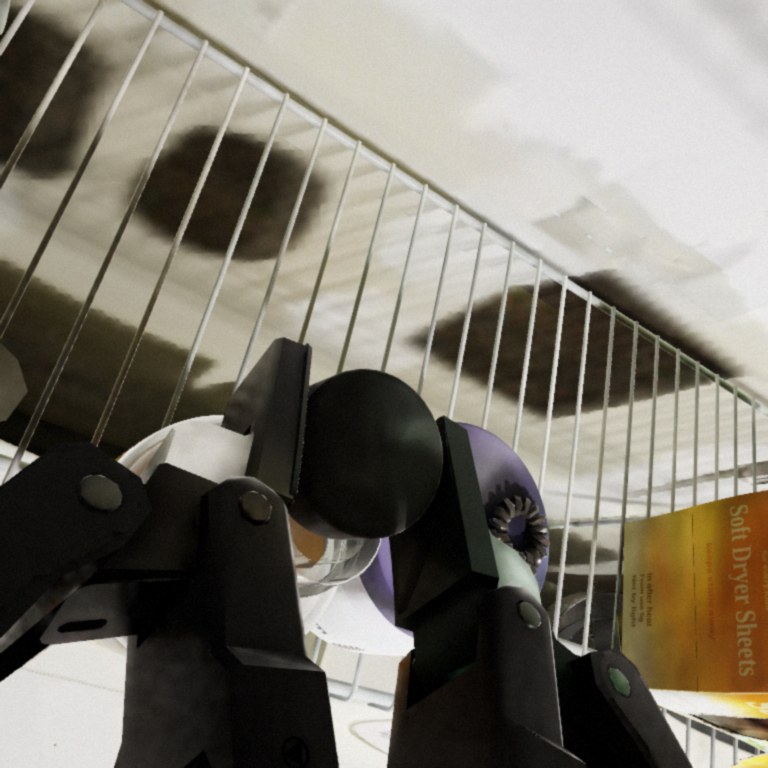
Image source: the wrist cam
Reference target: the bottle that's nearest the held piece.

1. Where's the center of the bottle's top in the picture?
(334, 521)
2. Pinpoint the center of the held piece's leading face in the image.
(342, 458)
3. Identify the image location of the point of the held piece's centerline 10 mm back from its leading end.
(368, 452)
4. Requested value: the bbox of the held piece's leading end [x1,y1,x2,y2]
[267, 380, 410, 539]
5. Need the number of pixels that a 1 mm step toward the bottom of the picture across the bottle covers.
5.1
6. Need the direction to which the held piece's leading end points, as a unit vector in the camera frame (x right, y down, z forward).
[-0.50, 0.19, 0.85]
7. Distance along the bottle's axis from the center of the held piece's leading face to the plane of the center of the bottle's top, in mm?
10 mm
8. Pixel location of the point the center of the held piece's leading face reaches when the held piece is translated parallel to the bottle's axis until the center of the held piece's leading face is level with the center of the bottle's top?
(318, 465)
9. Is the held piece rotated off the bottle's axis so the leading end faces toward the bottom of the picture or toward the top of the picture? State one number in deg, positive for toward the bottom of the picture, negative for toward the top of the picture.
-2
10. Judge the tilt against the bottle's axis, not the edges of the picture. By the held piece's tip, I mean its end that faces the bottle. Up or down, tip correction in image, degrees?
Down 2°
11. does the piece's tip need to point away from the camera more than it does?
no
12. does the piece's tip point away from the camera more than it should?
yes
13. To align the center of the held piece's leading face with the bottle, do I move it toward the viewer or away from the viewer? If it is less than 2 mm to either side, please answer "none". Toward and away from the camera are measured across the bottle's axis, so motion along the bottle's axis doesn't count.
none
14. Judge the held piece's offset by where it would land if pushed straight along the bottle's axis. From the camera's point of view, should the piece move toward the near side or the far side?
Toward the far side.
